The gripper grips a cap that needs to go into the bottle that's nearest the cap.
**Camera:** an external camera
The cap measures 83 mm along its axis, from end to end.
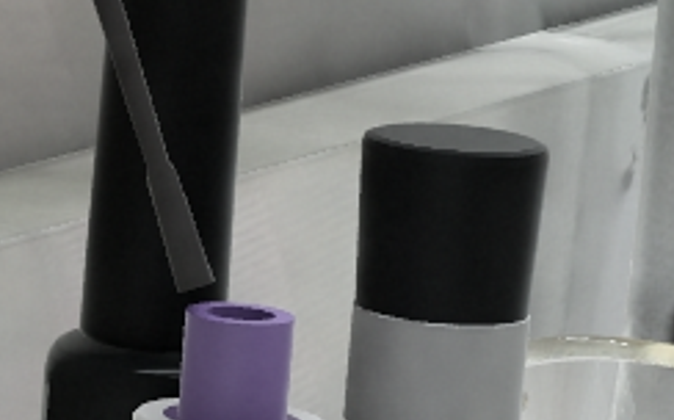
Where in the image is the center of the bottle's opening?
[240, 313]
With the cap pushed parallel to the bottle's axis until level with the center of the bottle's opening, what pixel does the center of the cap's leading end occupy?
[194, 311]
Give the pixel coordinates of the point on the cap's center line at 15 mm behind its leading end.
[152, 146]
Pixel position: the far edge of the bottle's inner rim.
[240, 306]
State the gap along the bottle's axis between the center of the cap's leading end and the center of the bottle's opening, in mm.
2.5
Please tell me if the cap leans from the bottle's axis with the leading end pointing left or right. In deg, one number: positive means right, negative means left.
21.8
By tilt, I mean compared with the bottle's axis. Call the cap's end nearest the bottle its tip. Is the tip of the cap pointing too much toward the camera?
Yes
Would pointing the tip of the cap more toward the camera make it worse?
Yes
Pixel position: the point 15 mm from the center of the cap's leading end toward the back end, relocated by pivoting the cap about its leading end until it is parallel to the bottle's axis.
[207, 141]
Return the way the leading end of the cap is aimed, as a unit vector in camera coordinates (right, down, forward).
[0.30, 0.95, 0.07]
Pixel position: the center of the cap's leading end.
[196, 287]
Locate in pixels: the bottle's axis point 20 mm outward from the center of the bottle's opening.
[256, 119]
